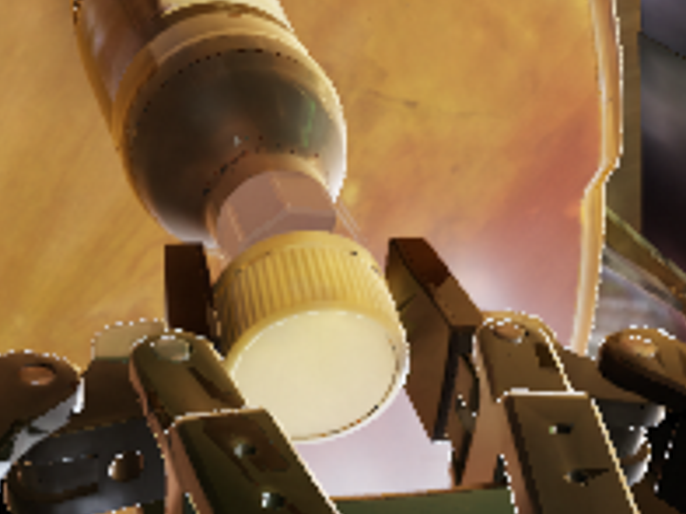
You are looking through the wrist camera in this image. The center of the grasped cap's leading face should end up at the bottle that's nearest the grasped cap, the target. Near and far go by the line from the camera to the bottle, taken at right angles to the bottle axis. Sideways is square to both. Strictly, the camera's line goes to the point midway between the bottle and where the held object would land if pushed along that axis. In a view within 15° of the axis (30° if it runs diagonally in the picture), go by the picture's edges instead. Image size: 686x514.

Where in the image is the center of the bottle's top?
[301, 268]
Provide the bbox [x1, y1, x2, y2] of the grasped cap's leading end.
[206, 230, 385, 376]
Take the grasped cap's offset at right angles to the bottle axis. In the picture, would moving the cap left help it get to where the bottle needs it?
No
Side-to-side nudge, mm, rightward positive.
3.8 mm
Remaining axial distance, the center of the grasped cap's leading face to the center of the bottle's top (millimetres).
9.0 mm
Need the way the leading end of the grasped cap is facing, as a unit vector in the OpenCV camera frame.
[-0.02, -0.51, 0.86]
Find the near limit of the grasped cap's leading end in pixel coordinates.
[262, 239]
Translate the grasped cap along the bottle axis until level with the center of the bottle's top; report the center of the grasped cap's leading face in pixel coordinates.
[284, 281]
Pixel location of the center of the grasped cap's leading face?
[297, 307]
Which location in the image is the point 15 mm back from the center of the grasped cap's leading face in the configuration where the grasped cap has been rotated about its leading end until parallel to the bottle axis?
[320, 357]
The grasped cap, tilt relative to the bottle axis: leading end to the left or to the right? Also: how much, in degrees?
7° right
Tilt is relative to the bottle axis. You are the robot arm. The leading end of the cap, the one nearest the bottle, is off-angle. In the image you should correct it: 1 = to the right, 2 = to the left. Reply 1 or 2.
2
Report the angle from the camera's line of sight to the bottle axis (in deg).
36
